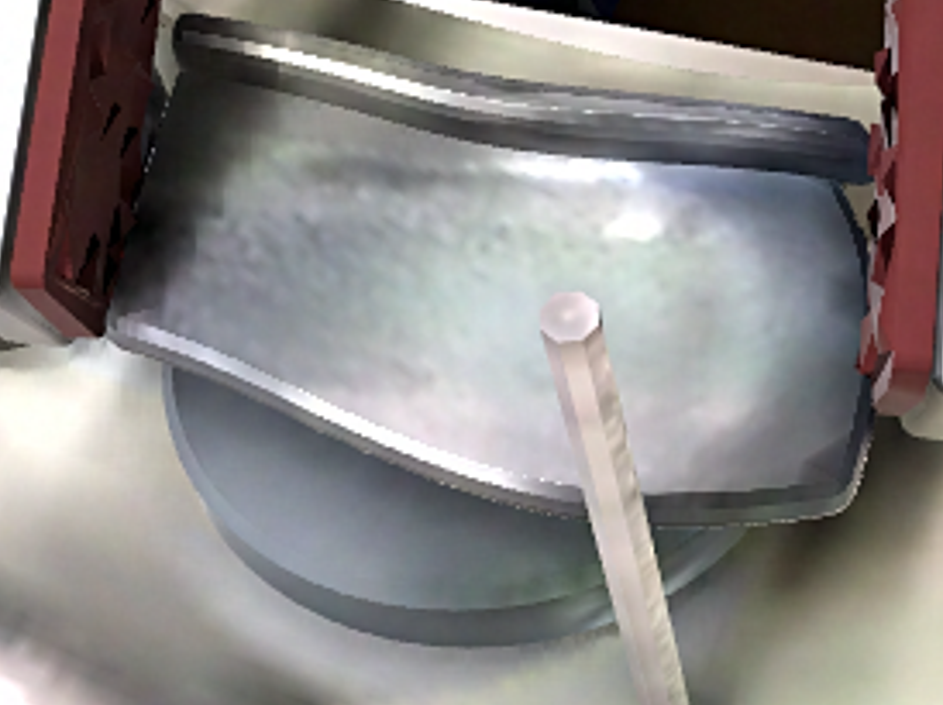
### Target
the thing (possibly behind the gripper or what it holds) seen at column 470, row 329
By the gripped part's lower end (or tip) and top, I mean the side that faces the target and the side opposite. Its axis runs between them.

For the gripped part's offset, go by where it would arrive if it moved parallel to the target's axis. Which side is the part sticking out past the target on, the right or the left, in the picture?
right
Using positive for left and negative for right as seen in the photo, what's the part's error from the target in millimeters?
-0.7 mm
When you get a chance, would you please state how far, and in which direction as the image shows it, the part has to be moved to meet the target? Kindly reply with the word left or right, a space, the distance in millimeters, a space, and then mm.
left 0.7 mm
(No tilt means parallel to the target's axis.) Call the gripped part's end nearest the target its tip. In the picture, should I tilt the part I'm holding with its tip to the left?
No
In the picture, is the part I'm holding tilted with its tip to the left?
Yes
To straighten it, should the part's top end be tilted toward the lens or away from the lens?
Toward the lens, 5 degrees.
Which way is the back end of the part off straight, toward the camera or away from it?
Away from the camera, by 5°.
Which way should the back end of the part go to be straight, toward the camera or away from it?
Toward the camera, by 5°.
